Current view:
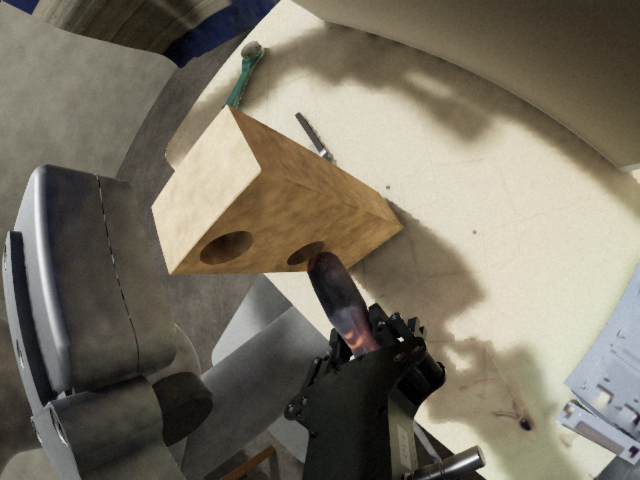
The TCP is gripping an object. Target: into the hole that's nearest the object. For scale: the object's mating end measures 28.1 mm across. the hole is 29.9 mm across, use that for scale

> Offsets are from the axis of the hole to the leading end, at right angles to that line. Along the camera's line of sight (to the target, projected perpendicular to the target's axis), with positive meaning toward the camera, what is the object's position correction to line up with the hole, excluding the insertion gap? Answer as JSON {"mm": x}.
{"mm": 13.4}

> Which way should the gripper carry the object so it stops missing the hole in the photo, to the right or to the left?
It should carry it to the left.

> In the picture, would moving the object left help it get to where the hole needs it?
Yes

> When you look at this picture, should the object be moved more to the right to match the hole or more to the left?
left
